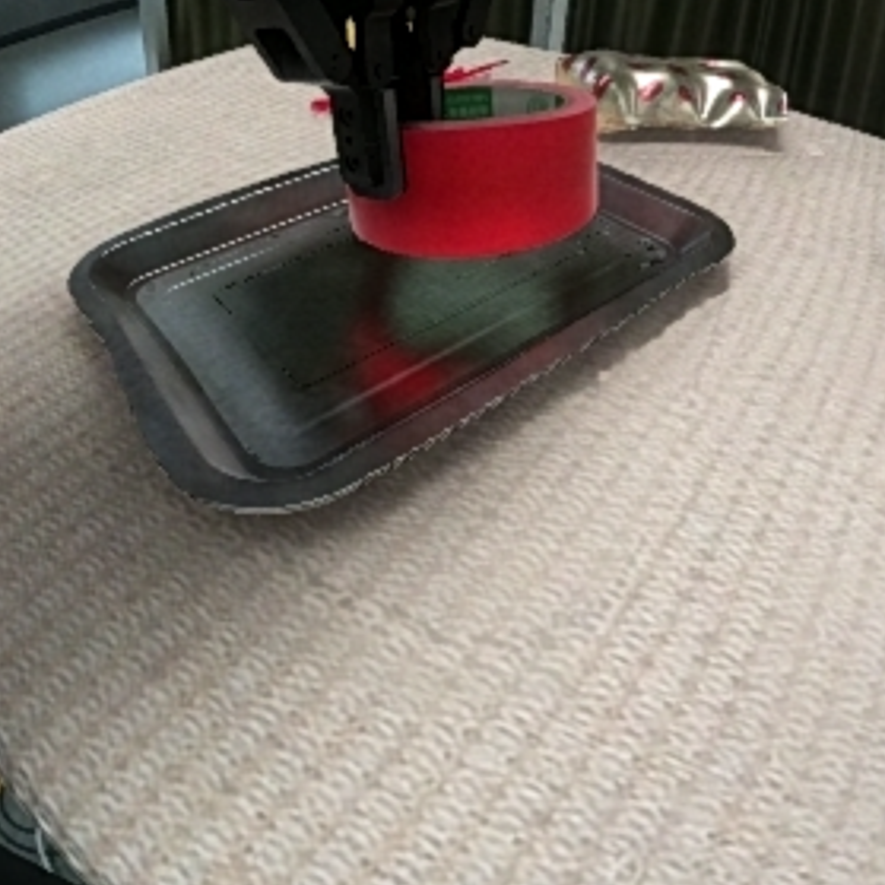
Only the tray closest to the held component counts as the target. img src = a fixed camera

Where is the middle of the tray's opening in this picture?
(408, 240)
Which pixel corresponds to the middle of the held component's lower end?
(473, 206)
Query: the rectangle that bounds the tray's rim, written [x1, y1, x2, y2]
[80, 125, 733, 510]
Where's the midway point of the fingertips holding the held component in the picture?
(396, 165)
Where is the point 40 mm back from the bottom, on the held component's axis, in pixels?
(467, 111)
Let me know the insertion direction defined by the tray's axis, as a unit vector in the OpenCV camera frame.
[-0.10, 0.82, 0.57]
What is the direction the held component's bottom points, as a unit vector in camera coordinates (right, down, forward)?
[0.00, 0.87, 0.50]
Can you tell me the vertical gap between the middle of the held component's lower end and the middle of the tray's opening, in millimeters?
10.7 mm
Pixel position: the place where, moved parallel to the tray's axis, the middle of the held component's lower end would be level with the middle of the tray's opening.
(472, 229)
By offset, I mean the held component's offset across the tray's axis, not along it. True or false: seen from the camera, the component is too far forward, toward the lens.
False
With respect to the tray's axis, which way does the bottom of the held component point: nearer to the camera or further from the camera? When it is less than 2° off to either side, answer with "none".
nearer
